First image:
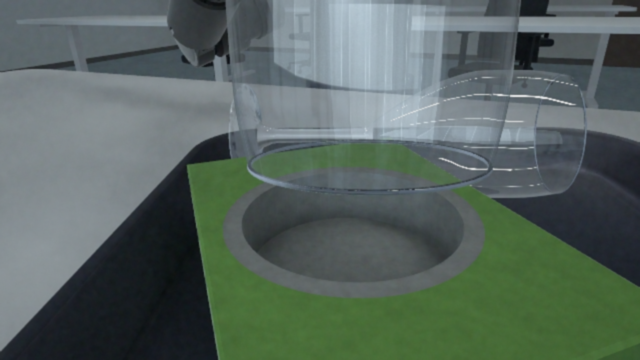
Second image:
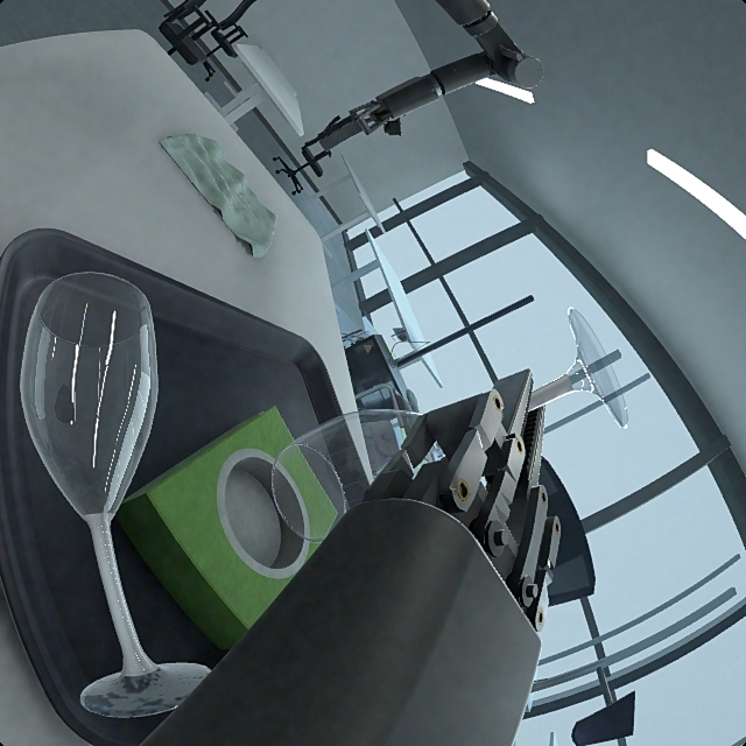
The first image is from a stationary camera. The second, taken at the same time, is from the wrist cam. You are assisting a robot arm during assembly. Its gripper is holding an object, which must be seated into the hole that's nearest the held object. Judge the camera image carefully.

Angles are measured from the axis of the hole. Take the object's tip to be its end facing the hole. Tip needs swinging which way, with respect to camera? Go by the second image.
Toward the camera.
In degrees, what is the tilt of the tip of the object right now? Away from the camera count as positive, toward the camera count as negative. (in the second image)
+9.2°
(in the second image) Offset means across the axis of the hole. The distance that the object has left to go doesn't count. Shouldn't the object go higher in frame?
No
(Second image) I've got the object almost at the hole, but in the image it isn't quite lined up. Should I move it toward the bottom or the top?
bottom
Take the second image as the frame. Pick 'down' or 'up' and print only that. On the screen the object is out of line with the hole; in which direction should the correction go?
down
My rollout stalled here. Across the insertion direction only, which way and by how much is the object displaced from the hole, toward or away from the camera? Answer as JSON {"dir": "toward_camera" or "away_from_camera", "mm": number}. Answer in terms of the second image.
{"dir": "away_from_camera", "mm": 17.3}
